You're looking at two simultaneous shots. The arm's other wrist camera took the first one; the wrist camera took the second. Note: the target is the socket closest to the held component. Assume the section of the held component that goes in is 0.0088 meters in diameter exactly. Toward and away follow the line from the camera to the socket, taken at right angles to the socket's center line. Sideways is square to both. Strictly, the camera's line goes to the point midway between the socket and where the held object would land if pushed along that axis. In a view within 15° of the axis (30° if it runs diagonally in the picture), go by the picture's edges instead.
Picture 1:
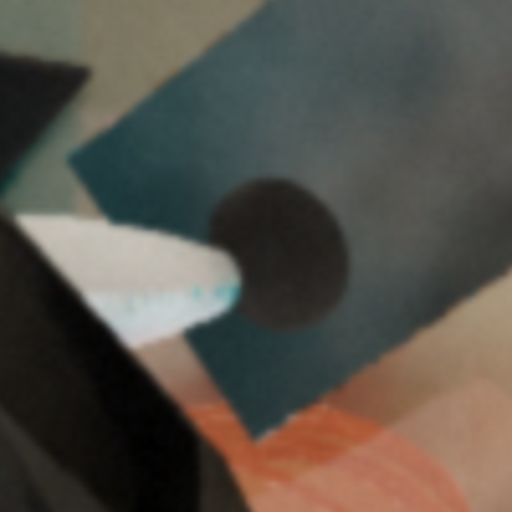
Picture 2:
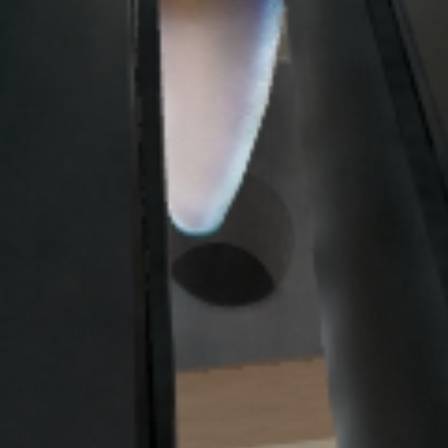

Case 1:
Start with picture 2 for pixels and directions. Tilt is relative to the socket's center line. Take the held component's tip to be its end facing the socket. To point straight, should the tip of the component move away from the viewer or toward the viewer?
away

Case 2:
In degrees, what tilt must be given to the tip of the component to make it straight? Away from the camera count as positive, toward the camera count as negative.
+13°

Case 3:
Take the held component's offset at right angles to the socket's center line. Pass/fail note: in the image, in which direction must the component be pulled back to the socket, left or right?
Right

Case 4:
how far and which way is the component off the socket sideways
2 mm left
